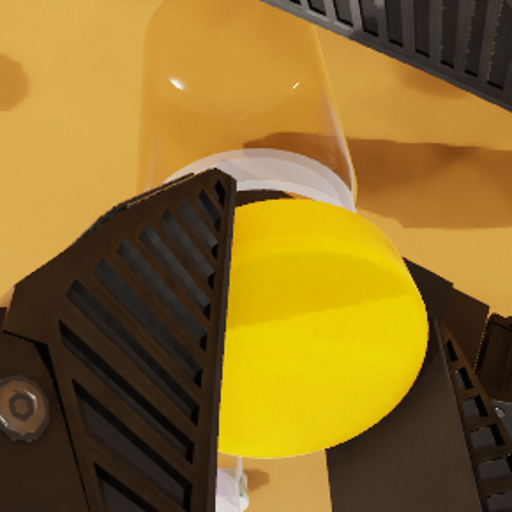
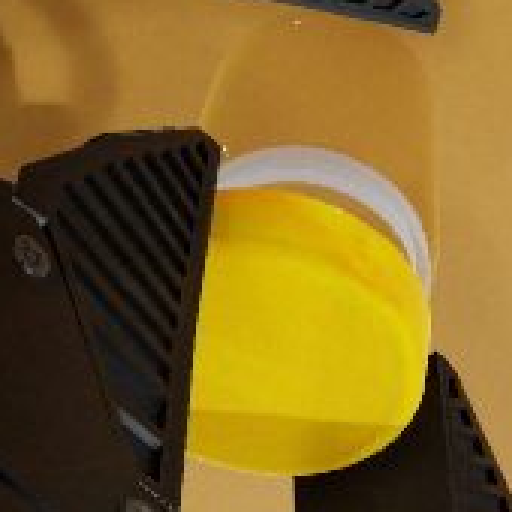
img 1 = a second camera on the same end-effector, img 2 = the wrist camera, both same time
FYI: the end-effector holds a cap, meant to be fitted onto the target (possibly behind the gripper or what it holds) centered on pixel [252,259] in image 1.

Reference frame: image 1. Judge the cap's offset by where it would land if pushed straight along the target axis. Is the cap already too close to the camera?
No
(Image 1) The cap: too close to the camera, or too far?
Too far
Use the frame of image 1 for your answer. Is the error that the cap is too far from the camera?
Yes
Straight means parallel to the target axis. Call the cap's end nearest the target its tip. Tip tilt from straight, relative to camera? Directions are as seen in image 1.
13° away from the camera.
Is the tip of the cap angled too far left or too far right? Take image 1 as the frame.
Too far left
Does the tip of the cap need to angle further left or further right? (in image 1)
Further right
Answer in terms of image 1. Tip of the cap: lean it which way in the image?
Right
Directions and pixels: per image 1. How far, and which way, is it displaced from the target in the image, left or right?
2.8 mm right
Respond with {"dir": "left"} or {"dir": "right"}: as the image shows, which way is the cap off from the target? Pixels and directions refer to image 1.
{"dir": "right"}
